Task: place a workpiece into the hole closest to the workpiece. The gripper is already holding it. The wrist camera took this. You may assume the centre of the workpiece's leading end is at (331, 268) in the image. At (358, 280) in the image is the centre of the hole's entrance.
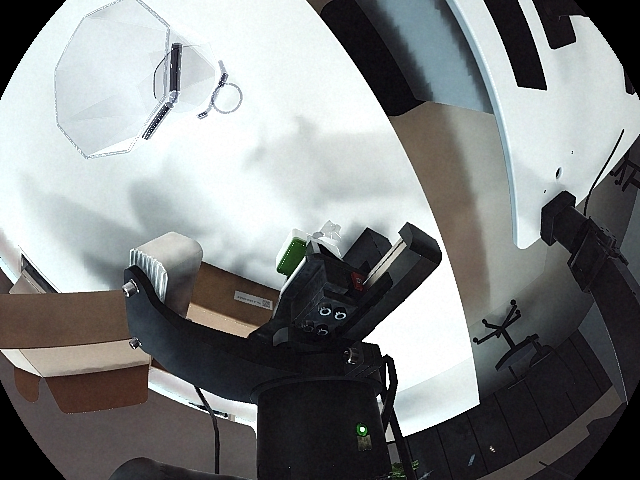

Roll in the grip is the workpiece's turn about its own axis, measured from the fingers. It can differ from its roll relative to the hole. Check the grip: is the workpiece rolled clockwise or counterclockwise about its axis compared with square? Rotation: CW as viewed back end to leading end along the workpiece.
counterclockwise
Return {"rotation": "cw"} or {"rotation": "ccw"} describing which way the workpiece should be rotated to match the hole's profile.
{"rotation": "cw"}
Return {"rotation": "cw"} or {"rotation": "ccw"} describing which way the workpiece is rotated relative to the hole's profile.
{"rotation": "ccw"}
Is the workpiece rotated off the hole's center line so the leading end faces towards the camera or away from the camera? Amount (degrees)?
1° towards
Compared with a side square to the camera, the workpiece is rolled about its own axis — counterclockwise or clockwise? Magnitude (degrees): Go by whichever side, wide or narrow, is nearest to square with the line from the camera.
28° clockwise
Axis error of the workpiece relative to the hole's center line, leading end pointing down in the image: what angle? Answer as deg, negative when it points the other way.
0
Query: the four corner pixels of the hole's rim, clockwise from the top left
(366, 259), (373, 275), (350, 300), (345, 283)
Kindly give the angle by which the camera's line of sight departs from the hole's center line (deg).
56
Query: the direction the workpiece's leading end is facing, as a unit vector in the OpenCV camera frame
[0.85, 0.39, 0.35]
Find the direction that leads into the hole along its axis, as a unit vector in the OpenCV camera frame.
[0.85, 0.39, 0.37]
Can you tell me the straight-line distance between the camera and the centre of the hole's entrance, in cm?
22.2 cm
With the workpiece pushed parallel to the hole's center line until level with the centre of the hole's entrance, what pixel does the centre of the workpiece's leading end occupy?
(359, 280)
